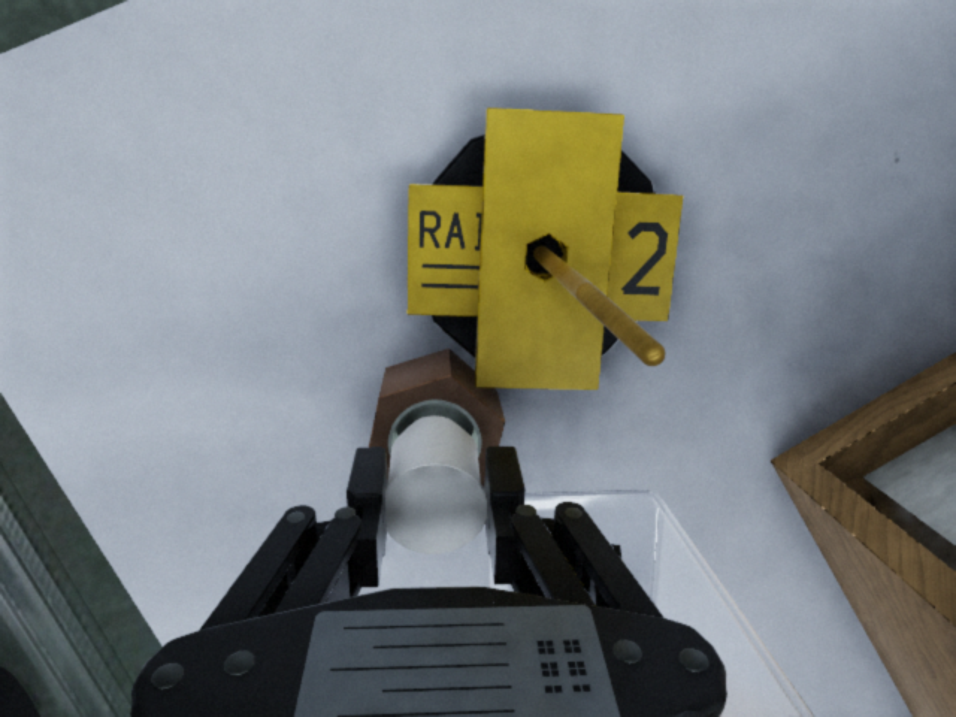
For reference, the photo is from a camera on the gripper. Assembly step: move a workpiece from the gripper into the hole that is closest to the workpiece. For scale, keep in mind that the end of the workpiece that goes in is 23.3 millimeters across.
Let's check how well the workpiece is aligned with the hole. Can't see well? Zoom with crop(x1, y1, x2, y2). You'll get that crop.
crop(370, 380, 530, 540)
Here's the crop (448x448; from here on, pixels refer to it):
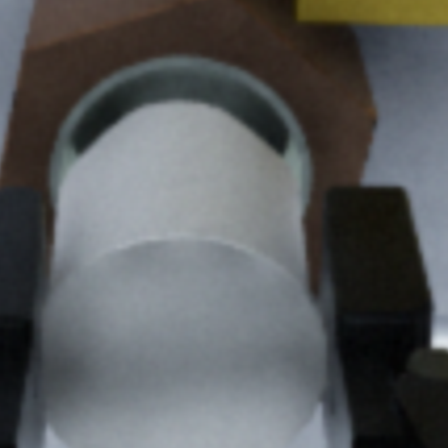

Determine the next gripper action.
Tilt the workpiece's rear end 6.6 degrees nearer to the camera, pivoting on its leading end. Then slide it straight in.

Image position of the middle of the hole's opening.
(181, 178)

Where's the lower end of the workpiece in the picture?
(179, 207)

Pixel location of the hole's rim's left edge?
(60, 180)

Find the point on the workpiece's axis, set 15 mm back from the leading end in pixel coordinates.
(179, 292)

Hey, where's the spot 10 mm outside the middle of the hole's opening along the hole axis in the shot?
(181, 220)

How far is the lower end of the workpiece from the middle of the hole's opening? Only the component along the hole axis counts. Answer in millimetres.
6.0 mm

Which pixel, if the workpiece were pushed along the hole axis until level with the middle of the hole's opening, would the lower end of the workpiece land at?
(179, 182)
